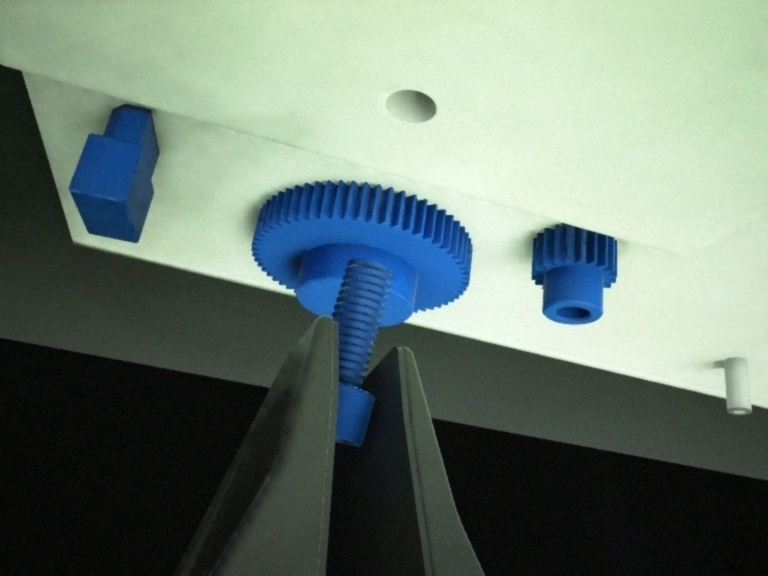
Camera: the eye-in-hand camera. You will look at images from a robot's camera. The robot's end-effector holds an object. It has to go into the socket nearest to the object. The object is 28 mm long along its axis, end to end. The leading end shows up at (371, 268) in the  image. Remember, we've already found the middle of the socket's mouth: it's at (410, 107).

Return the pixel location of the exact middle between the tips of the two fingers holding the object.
(351, 355)

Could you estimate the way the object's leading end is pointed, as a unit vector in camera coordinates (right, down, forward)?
[0.26, -0.93, 0.27]

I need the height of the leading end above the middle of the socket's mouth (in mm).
31.2 mm

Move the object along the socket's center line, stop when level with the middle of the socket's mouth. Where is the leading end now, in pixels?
(395, 115)

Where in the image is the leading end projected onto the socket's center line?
(386, 263)

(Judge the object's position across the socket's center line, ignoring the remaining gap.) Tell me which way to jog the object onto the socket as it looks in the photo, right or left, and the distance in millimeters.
Right, 2.4 millimeters

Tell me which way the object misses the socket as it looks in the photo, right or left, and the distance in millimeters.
Left, 2.4 millimeters

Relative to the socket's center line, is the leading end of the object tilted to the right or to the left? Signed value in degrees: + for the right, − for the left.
7

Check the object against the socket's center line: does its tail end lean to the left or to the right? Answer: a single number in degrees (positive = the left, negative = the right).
7

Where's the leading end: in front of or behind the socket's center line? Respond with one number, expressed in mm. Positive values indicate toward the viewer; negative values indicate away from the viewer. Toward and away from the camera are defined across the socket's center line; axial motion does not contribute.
-2.8

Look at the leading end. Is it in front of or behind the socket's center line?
Behind

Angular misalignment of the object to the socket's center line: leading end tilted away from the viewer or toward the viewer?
Toward

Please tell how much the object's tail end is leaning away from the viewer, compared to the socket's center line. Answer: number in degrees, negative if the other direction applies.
8

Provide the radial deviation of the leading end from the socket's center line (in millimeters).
3.7 mm
